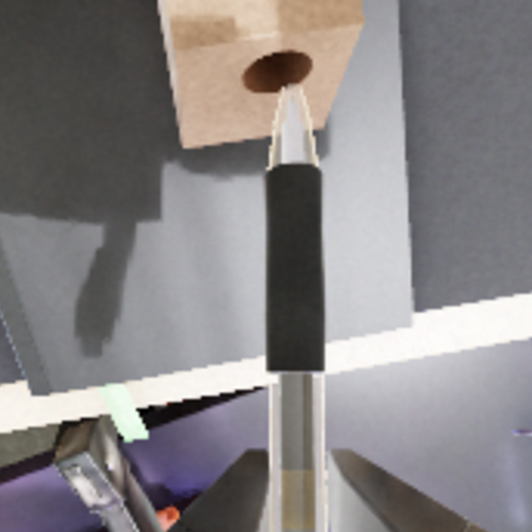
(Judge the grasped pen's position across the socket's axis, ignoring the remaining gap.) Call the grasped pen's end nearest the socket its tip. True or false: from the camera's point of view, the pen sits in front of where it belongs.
False

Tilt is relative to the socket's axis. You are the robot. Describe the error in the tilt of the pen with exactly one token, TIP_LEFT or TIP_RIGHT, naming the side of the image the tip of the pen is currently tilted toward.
TIP_RIGHT

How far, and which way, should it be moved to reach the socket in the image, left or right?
2 mm left
